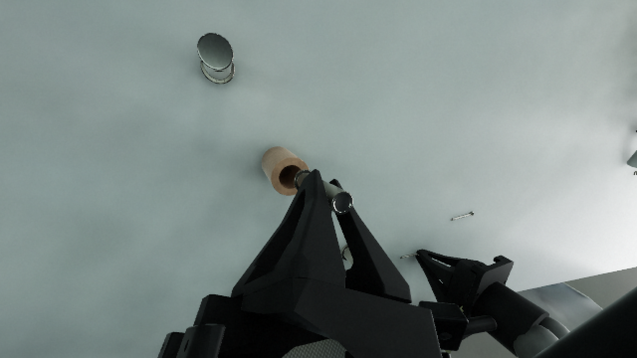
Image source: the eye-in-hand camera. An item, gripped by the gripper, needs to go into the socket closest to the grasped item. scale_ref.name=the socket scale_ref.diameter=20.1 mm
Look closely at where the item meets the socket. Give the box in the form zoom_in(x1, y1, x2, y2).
zoom_in(250, 140, 350, 240)
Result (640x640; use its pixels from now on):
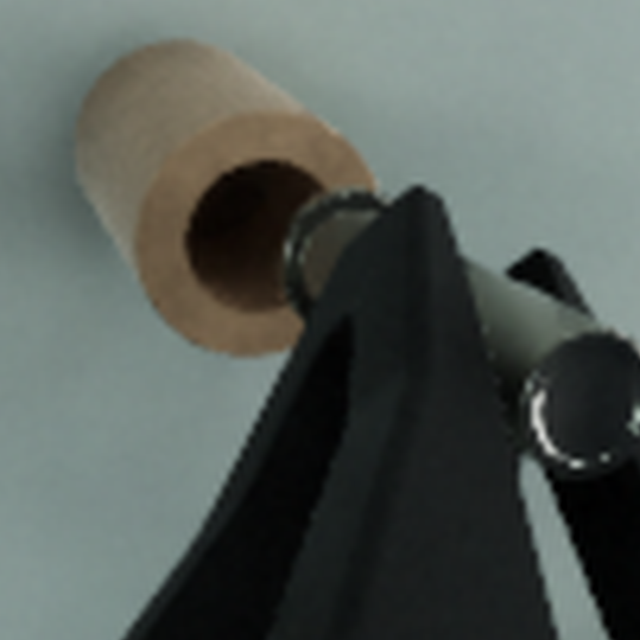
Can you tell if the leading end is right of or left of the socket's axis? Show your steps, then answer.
Leading end at [346, 259], socket at [263, 237]
Gap along the axis ≈ 12.8 mm
Pushed straight in, it lands at [315, 229]
Its miss has a component of 51.6 px right
Scale that way ≈ 7.58 px/mm
Offset = 51.6 / 7.58 = 6.8 mm
Answer: right
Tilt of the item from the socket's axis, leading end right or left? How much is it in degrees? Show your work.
Leading end at [346, 259]
50 mm back along its center line: [525, 365]
If it were straight, that would be at [523, 430]
The difference has a component of 2.6 px right
At about 10.26 px/mm, that's 2.6 / 10.26 = 0.3 mm
Its back end leans asin(0.3 / 50) = 0° that way
Answer: 0°
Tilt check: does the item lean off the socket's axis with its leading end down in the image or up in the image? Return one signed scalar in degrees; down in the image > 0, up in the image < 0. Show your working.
Leading end at [346, 259]
50 mm back along its center line: [525, 365]
If it were straight, that would be at [523, 430]
The difference has a component of 63.1 px up in the image
At about 10.29 px/mm, that's 63.1 / 10.29 = 6.1 mm
Its back end leans asin(6.1 / 50) = 7° that way, so its leading end points down in the image
Answer: +7
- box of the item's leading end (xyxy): [274, 185, 415, 332]
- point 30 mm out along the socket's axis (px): [337, 318]
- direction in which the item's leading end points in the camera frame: [-0.38, -0.18, 0.91]
